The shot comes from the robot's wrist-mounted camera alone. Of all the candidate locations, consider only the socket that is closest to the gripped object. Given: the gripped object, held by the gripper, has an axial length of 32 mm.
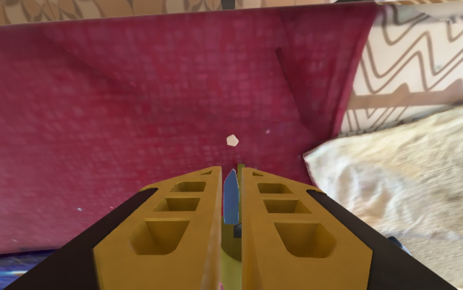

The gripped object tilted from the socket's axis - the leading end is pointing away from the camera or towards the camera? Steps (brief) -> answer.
If it were straight, the gripped object would be seen about 36° from end-on
It's seen about 53° from end-on
Its rear end leans 53 - 36 = 17° away from the camera, so its leading end points towards the camera
Final answer: towards
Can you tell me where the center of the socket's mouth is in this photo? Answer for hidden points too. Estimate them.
(245, 230)
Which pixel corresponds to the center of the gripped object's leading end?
(231, 223)
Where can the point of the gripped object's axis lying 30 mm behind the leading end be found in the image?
(231, 172)
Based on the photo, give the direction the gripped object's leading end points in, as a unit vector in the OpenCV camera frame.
[-0.01, 0.98, 0.18]
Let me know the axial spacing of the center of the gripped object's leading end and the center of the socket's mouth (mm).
5.5 mm
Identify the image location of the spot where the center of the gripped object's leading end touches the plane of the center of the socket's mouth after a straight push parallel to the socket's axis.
(231, 229)
